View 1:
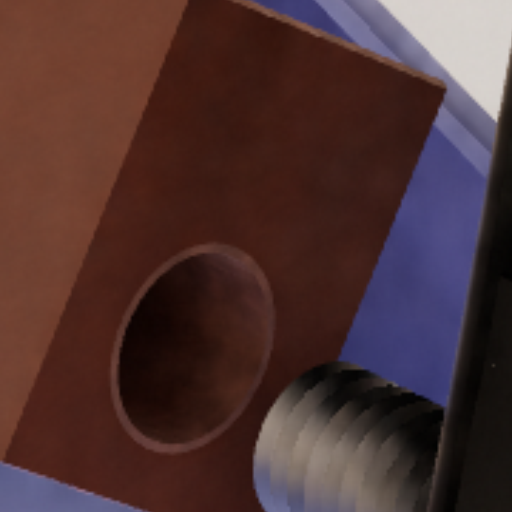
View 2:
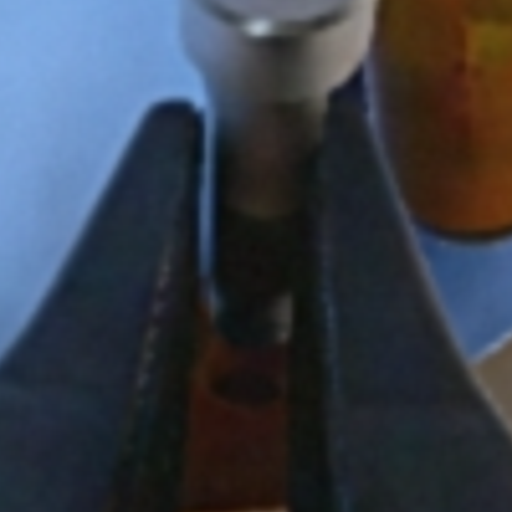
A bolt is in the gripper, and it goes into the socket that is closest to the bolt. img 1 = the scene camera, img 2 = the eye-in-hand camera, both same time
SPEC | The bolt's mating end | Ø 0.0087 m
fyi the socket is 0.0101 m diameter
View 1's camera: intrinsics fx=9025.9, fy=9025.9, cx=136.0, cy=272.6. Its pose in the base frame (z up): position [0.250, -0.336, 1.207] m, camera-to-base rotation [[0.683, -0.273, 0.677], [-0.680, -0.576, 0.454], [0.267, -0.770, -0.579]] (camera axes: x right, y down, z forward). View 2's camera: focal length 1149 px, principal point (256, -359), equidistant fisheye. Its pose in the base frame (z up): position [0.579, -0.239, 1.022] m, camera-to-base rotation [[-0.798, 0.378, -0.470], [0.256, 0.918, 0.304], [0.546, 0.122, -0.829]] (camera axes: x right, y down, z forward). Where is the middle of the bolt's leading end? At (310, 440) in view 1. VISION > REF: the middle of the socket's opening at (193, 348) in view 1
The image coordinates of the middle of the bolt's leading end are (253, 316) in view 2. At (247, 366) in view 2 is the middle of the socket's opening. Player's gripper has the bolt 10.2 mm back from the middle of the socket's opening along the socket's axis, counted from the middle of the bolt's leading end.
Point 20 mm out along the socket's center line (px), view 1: (465, 467)
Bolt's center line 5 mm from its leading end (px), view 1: (377, 473)
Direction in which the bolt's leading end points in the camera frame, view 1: [-0.65, -0.31, 0.69]
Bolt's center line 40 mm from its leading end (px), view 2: (269, 93)
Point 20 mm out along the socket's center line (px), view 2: (254, 293)
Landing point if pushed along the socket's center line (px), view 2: (249, 351)
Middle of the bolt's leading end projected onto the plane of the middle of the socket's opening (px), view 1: (174, 380)
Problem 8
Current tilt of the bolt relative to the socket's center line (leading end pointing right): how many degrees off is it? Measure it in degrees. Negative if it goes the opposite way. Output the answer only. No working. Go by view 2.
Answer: 0
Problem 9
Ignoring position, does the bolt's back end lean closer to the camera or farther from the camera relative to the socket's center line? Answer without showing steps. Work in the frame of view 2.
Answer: Farther
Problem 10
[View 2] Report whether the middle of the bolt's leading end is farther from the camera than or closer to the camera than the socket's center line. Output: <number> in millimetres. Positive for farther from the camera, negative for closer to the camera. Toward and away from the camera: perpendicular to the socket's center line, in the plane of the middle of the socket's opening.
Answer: 1.9
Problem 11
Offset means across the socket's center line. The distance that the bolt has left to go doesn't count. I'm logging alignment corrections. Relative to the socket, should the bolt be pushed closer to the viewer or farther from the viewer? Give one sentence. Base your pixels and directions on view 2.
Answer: It should be pushed closer to the viewer.
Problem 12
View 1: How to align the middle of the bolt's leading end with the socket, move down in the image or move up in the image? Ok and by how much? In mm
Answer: Up, 1.8 mm
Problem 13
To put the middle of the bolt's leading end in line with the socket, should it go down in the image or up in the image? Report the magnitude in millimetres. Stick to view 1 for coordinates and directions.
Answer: Up, 1.8 mm
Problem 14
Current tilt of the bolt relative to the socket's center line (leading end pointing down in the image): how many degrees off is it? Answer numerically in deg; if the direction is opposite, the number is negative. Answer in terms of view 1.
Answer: -2
